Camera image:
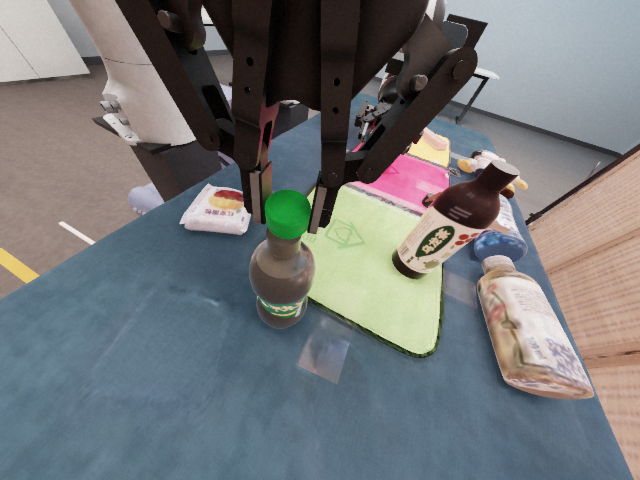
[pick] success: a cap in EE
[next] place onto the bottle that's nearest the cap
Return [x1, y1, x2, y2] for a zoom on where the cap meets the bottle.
[240, 170, 340, 270]
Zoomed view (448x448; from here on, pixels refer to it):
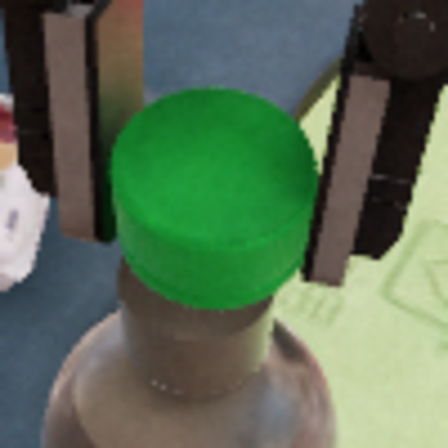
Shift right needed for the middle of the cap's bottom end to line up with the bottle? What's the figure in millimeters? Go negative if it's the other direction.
-2.6
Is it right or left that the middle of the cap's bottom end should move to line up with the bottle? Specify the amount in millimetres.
Left, 2.6 mm
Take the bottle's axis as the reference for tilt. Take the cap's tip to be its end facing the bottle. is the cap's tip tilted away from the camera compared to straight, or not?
yes
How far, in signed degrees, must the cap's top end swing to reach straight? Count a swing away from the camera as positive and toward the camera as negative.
+11°
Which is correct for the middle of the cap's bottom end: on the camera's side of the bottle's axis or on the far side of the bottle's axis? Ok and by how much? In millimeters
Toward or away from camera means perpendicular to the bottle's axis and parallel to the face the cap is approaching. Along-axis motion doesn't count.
Far side, 4.8 mm
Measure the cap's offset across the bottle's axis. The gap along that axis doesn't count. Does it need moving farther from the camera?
No.
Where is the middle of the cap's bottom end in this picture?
(216, 228)
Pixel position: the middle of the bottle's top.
(198, 277)
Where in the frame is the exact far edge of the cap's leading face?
(218, 152)
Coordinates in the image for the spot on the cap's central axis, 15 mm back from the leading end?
(216, 171)
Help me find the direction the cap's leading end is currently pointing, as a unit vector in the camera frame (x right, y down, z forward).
[-0.14, 0.46, 0.88]
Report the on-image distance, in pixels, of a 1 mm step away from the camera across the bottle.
4.7
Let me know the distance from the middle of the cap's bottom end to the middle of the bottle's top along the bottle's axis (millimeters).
6.9 mm
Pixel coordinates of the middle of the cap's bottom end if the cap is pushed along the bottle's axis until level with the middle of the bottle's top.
(215, 256)
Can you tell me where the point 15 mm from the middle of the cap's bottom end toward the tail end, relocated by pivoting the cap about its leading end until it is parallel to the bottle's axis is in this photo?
(219, 157)
